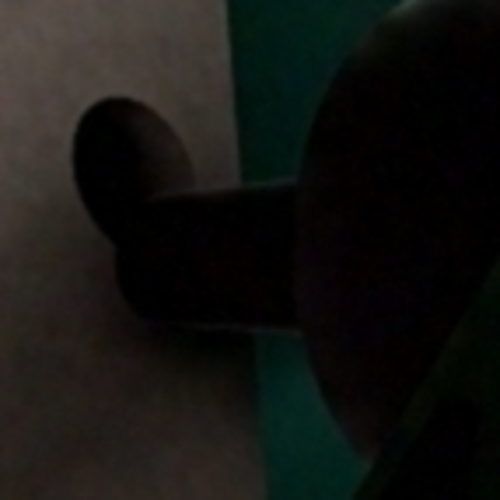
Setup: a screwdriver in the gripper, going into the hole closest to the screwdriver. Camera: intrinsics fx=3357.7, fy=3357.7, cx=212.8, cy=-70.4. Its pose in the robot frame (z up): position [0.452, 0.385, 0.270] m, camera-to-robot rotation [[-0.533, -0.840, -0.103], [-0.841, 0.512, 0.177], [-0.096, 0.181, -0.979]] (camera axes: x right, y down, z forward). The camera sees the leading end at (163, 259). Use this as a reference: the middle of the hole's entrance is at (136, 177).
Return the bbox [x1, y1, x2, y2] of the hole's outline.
[71, 96, 199, 260]
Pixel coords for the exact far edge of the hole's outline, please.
(188, 155)
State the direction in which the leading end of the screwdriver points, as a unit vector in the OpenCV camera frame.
[-0.68, 0.09, 0.73]
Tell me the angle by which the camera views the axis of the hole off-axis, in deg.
47.4°
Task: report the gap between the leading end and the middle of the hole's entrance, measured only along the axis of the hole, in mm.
1.4 mm
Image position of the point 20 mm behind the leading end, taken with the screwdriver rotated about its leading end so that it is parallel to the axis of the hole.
(396, 157)
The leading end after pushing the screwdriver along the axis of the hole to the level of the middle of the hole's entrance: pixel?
(148, 265)
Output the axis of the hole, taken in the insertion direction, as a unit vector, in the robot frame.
[0.00, 0.87, -0.49]
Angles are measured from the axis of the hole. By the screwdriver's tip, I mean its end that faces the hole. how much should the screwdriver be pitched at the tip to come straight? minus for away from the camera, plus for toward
+7.9°
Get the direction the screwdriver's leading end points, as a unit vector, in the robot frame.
[0.21, 0.74, -0.63]
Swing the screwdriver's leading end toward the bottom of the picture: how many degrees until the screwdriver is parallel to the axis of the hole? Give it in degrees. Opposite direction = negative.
14.5
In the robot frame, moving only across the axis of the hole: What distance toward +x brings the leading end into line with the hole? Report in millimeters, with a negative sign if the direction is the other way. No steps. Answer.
4.6
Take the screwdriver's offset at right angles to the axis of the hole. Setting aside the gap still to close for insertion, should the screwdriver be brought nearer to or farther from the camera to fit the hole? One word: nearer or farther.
farther
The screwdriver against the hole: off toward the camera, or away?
toward the camera
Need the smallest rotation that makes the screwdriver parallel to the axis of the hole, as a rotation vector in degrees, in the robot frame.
[11, 6, 11]
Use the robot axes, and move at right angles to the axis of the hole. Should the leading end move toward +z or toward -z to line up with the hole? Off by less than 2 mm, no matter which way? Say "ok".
-z
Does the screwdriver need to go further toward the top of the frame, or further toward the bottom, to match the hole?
Further toward the top
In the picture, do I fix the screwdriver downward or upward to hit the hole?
Fix it upward in the picture.
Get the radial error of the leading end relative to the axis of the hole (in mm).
5.7 mm
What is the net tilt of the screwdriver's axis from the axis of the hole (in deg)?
16.5°
